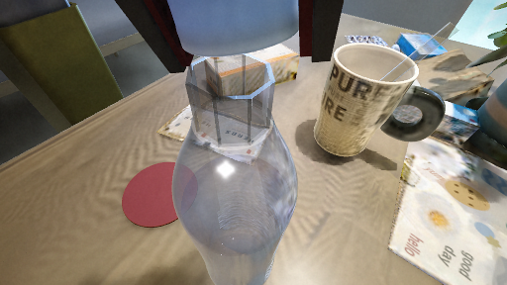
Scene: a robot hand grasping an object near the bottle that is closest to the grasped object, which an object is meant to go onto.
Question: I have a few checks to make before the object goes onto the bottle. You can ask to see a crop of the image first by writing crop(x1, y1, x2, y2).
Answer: crop(170, 0, 390, 220)
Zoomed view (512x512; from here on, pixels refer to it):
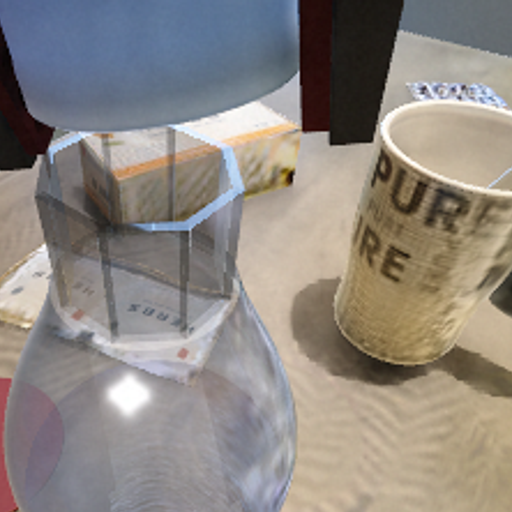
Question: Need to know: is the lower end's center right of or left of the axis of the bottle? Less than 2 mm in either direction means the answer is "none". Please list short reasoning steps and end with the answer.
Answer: Lower end at [165, 84], bottle at [140, 169]
Gap along the axis ≈ 9.0 mm
Pushed straight on, it lands at [166, 155]
Its miss has a component of 26.7 px right
Scale that way ≈ 7.88 px/mm
Offset = 26.7 / 7.88 = 3.4 mm
Final answer: Right
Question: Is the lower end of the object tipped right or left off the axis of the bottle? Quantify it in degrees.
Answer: Right, 10°
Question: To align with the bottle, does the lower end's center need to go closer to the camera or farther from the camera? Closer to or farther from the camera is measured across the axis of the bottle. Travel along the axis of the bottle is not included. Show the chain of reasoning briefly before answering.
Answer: Lower end at [165, 84], bottle at [140, 169]
Gap along the axis ≈ 9.0 mm
Pushed straight on, it lands at [166, 155]
Its miss has a component of 14.6 px farther from the camera
Scale that way ≈ 4.18 px/mm
Offset = 14.6 / 4.18 = 3.5 mm
Final answer: Closer
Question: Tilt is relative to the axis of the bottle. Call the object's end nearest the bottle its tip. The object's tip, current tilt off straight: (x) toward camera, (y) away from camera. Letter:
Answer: x
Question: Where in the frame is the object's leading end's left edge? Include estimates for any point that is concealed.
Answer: [32, 109]
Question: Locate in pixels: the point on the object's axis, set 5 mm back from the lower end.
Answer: [157, 36]
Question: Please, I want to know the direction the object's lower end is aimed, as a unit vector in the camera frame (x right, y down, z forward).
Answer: [0.15, 0.75, 0.65]
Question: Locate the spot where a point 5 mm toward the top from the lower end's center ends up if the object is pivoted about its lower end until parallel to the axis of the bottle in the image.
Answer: [165, 37]
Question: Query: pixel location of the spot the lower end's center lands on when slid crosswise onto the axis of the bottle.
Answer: [136, 97]
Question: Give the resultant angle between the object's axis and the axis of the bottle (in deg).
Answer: 13°
